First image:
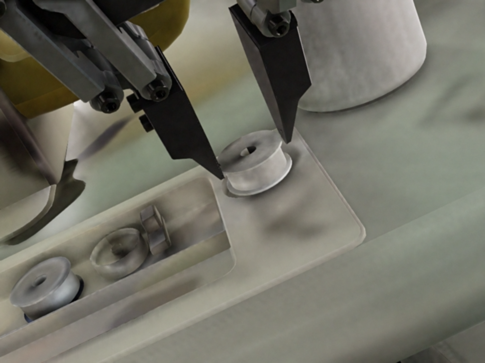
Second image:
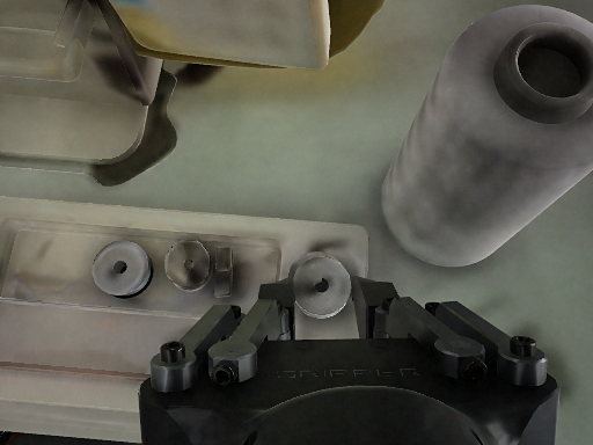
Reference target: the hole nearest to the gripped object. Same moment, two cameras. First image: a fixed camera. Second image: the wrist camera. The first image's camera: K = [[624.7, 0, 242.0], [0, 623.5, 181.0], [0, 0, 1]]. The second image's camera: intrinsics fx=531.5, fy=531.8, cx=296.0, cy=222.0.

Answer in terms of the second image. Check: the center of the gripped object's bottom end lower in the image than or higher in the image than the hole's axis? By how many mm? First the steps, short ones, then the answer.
Leading end at (320, 289), hole at (316, 280)
Gap along the axis ≈ 1.8 mm
Pushed straight in, it lands at (320, 290)
Its miss has a component of 9.8 px down in the image
Scale that way ≈ 2.18 px/mm
Offset = 9.8 / 2.18 = 4.5 mm
=> 4.5 mm lower
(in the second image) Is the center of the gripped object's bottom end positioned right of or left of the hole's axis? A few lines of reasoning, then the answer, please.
Leading end at (320, 289), hole at (316, 280)
Gap along the axis ≈ 1.8 mm
Pushed straight in, it lands at (320, 290)
Its miss has a component of 3.2 px right
Scale that way ≈ 2.2 px/mm
Offset = 3.2 / 2.2 = 1.5 mm
=> right
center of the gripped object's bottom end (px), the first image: (259, 173)
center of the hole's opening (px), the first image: (254, 174)
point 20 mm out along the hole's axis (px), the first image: (233, 130)
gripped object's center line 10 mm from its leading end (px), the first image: (248, 152)
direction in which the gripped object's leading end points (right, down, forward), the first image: [0.40, 0.78, 0.49]
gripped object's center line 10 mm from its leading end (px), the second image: (321, 285)
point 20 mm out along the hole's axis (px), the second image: (318, 271)
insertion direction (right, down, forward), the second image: [-0.01, 0.30, 0.95]
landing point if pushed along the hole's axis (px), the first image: (261, 177)
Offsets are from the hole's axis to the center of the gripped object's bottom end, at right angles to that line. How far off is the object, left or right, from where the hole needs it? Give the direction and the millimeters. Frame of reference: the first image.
1.8 mm right
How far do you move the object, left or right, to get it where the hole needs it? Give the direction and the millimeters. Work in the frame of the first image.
1.8 mm left
